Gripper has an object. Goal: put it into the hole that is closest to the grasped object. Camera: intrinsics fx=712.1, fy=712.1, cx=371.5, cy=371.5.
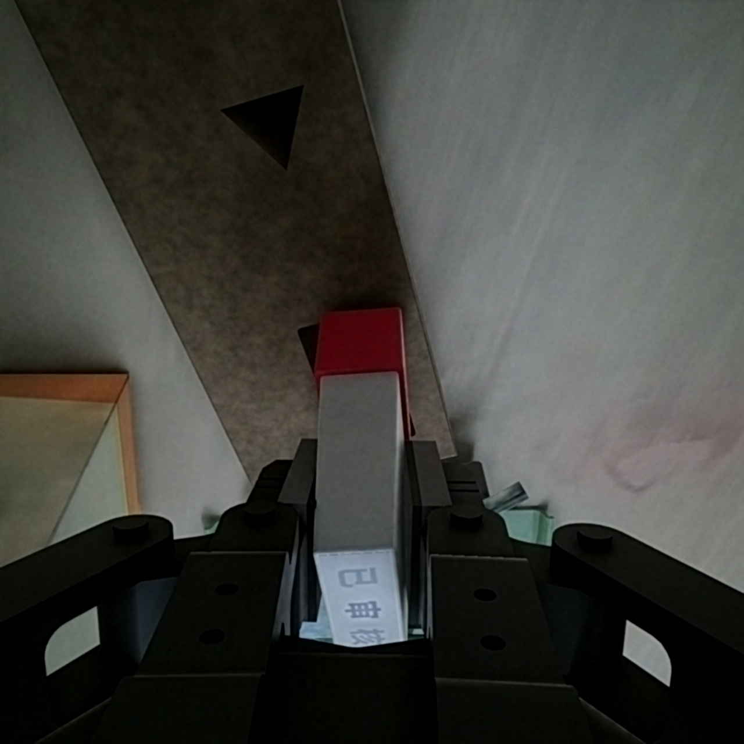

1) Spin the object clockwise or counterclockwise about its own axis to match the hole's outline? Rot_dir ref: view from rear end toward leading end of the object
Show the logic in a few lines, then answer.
Across its leading end, its midline runs from [331, 377] to [405, 372]
Matched to the hole, that would run from [332, 381] to [404, 367]
So it's rolled about 10° clockwise
Answer: counterclockwise
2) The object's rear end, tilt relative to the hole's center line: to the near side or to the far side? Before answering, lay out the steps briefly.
If it were straight, the object would be seen about 33° from end-on
It's seen about 38° from end-on
Its rear end leans 38 - 33 = 5° to the far side, so its leading end points to the near side
Answer: far side
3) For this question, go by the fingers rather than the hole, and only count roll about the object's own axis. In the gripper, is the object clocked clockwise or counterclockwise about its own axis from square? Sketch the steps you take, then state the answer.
Across its leading end, its midline runs from [331, 377] to [405, 372]
Square in the fingers, that would run from [331, 374] to [405, 375]
So it's rolled about 6° counterclockwise
Answer: counterclockwise
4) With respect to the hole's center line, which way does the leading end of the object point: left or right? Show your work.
Leading end at [368, 374]
50 mm back along its center line: [365, 541]
If it were straight, that would be at [380, 524]
The difference has a component of 16.9 px left
At about 5.44 px/mm, that's 16.9 / 5.44 = 3.1 mm
Its rear end leans asin(3.1 / 50) = 4° that way, so its leading end points right
Answer: right
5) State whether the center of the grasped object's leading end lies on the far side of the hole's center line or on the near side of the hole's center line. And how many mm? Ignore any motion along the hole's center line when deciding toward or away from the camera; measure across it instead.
near side, 6.0 mm
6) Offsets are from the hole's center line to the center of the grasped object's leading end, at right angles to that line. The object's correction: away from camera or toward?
Away from the camera.
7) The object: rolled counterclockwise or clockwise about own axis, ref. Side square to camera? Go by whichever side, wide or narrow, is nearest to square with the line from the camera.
counterclockwise
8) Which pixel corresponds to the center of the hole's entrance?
[359, 385]
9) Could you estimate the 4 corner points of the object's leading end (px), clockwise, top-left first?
[320, 312], [400, 306], [410, 429], [340, 433]
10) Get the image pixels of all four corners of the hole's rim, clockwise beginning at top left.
[296, 329], [378, 307], [416, 435], [343, 453]
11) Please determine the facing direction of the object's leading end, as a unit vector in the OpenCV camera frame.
[0.01, -0.62, 0.79]
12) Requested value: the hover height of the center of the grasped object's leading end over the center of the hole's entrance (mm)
4.6 mm
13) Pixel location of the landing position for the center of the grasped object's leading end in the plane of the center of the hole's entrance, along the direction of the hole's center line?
[367, 364]
